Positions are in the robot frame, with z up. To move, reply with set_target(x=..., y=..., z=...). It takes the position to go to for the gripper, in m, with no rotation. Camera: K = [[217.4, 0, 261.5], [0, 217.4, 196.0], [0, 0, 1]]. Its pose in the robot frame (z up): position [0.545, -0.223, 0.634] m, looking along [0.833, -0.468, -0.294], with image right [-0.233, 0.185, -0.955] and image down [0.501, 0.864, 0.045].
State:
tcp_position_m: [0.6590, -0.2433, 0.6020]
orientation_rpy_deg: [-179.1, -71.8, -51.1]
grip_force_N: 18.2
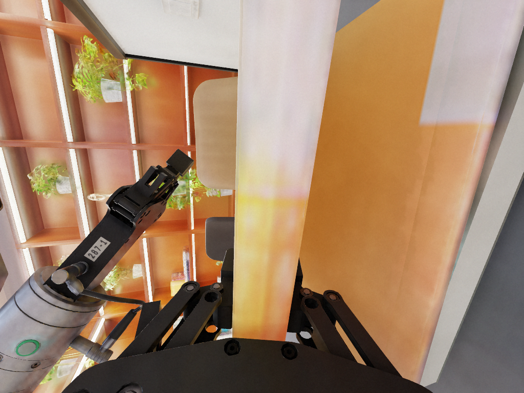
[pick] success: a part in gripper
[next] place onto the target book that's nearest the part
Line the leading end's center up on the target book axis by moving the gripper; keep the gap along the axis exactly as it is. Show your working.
Now at [0.6590, -0.2433, 0.6020]
Move by [-0.0049, -0.0059, 0.0000]
x: 0.6590 - 0.0049 = 0.6541
y: -0.2433 - 0.0059 = -0.2492
z: 0.6020 + 0.0000 = 0.6020
So: set_target(x=0.6541, y=-0.2492, z=0.6020)
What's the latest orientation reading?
[-179.1, -71.8, -51.1]
